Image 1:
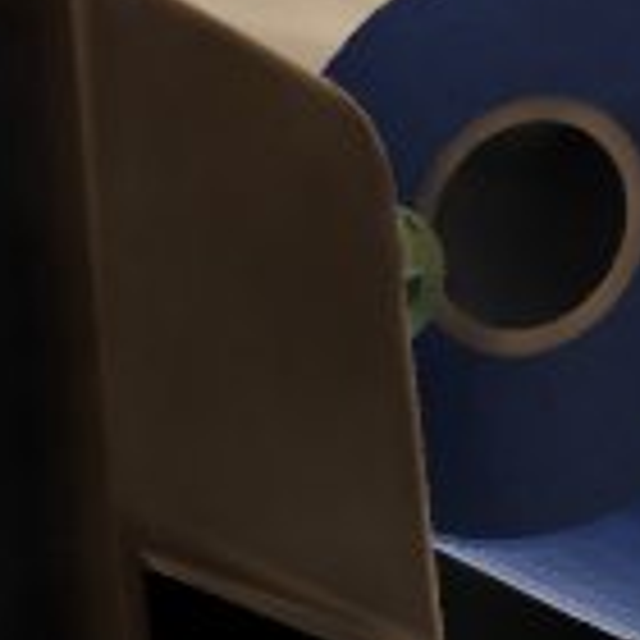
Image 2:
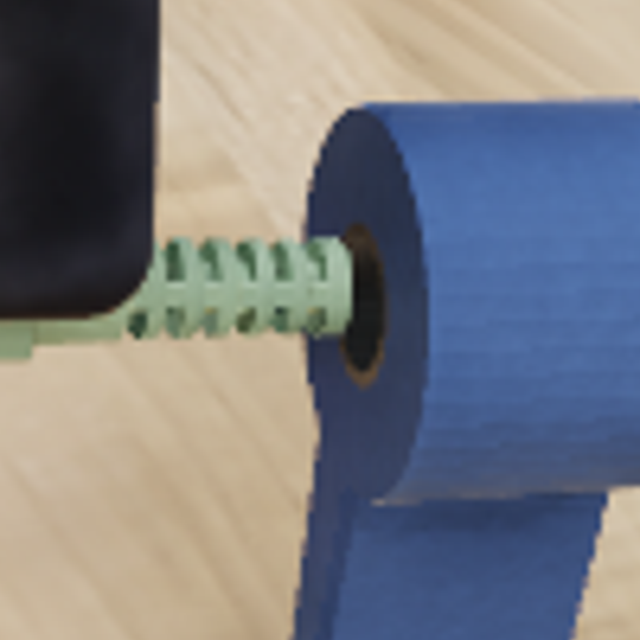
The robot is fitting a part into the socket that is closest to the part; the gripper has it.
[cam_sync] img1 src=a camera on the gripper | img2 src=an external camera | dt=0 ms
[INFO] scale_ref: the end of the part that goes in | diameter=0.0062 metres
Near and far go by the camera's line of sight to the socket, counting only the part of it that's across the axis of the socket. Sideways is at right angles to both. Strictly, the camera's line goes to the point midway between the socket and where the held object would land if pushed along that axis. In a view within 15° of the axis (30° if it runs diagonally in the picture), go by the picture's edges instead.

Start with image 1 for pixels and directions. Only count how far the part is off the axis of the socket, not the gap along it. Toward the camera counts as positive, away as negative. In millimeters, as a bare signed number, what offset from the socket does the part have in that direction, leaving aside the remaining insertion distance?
-2.2
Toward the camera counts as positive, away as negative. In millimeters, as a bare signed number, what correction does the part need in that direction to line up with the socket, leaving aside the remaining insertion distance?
2.2
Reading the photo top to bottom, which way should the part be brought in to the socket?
Toward the top
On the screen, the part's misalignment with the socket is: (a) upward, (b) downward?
(b) downward
